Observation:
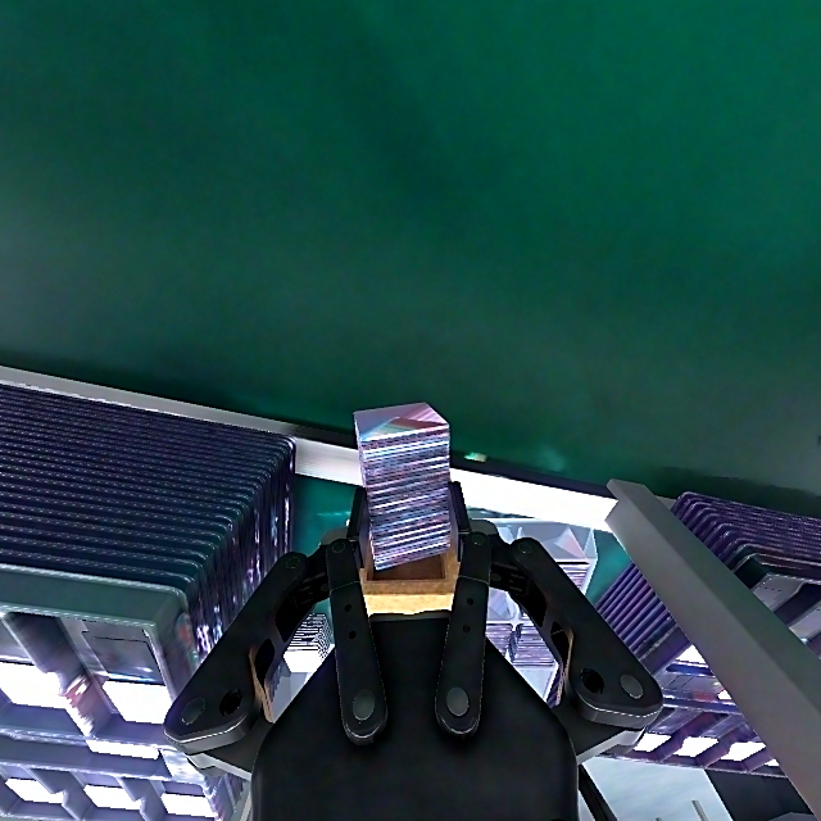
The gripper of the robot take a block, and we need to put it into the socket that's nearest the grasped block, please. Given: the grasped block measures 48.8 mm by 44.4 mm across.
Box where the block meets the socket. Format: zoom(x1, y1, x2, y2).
zoom(240, 410, 540, 710)
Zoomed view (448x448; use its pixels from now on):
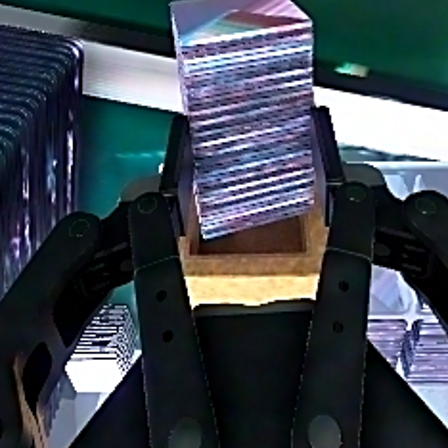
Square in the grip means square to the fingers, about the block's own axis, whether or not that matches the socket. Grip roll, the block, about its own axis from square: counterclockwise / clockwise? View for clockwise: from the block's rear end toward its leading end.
Counterclockwise
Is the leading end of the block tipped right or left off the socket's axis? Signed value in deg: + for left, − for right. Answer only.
-1
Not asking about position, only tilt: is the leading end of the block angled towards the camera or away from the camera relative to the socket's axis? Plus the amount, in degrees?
Towards, 7°
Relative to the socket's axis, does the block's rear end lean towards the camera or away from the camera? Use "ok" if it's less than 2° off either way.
Away
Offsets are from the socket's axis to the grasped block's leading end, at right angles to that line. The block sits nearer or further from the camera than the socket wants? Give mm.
Further, 4.6 mm.
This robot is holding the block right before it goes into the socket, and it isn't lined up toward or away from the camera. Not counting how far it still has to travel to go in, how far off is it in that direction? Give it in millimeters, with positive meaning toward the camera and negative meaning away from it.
-4.6 mm
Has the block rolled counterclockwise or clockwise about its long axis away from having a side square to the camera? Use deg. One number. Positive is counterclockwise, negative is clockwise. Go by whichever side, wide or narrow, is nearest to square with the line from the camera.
11
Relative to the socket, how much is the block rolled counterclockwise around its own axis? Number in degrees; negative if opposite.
15
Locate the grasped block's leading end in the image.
(248, 188)
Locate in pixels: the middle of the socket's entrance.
(248, 207)
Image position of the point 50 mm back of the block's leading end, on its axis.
(241, 94)
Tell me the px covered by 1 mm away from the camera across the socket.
1.9
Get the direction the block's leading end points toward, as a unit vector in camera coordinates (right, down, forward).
[0.05, 0.94, 0.33]
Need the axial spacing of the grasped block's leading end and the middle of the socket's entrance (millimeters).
7.0 mm
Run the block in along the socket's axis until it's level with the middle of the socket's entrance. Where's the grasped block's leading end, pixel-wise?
(248, 198)
